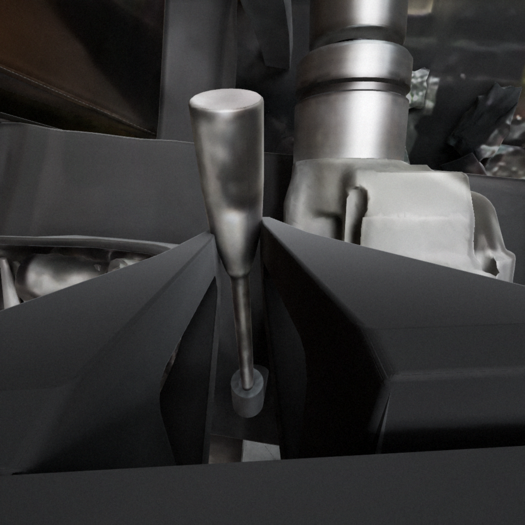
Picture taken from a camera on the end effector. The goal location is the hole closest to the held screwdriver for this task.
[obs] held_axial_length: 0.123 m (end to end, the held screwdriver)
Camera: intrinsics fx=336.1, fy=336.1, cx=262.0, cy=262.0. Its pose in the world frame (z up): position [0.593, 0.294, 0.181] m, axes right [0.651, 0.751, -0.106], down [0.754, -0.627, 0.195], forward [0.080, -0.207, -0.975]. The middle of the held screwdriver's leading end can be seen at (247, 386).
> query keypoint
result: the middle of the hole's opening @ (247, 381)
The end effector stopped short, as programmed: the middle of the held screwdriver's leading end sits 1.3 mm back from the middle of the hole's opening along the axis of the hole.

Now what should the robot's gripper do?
Tilt the held screwdriver's rear end 2.7° farther from the camera, pivoting on its leading end. Move the held screwdriver 3 mm farther from the camera. Then slide it straight in.

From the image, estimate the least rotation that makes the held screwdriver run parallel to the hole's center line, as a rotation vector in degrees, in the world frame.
[-2, -2, 0]

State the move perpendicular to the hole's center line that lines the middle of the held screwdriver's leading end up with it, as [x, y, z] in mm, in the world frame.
[-1.6, 0.4, -2.5]

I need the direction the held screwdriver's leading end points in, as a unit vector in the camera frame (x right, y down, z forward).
[0.00, 0.71, 0.70]

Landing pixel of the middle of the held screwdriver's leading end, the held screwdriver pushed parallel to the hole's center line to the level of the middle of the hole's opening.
(247, 387)

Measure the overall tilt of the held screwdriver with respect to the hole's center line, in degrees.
2.7°
